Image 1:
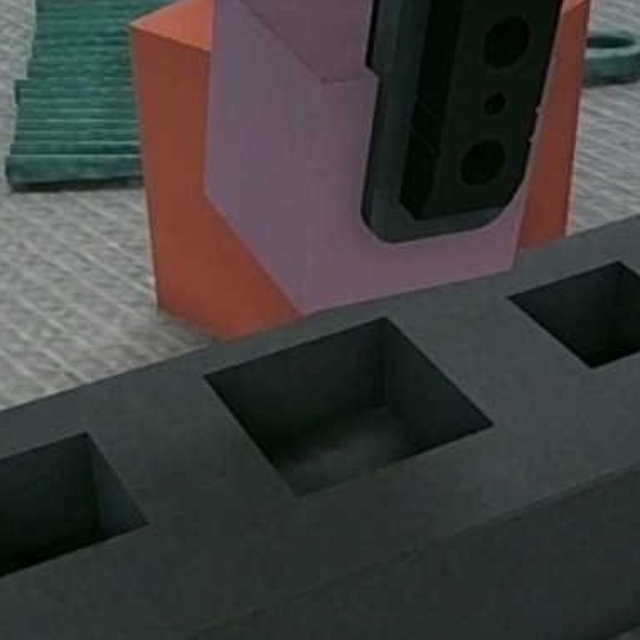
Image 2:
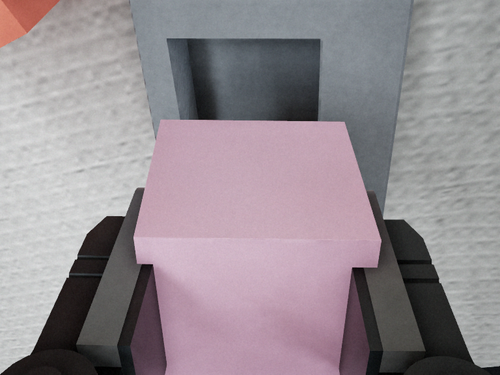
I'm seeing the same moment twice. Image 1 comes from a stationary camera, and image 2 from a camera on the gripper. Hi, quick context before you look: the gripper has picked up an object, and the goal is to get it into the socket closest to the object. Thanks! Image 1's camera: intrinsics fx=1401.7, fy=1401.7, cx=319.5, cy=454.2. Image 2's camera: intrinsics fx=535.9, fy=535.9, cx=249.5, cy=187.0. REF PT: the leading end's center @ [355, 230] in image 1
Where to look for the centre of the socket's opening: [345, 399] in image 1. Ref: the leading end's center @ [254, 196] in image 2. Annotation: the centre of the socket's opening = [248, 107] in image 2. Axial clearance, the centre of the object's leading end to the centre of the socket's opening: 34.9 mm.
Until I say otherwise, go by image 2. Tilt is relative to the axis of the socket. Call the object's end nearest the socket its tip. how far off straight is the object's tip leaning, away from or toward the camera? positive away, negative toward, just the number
+6°
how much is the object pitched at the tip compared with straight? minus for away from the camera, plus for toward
-6°
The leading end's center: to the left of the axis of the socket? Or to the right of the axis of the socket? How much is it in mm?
Right, 4.3 mm
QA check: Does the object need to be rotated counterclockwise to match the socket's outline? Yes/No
Yes
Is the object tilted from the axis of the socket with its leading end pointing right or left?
Left
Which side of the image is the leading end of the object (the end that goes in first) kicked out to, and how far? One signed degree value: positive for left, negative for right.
3°
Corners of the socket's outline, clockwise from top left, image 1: [198, 375], [386, 316], [500, 425], [297, 497]
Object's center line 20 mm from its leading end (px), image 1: [370, 108]
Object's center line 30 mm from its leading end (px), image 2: [251, 303]
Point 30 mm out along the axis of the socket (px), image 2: [236, 179]
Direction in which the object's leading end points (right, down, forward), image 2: [0.02, -0.56, 0.83]
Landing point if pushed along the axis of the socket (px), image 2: [264, 109]
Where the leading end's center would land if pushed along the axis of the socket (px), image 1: [354, 414]
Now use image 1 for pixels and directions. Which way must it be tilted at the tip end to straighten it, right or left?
right
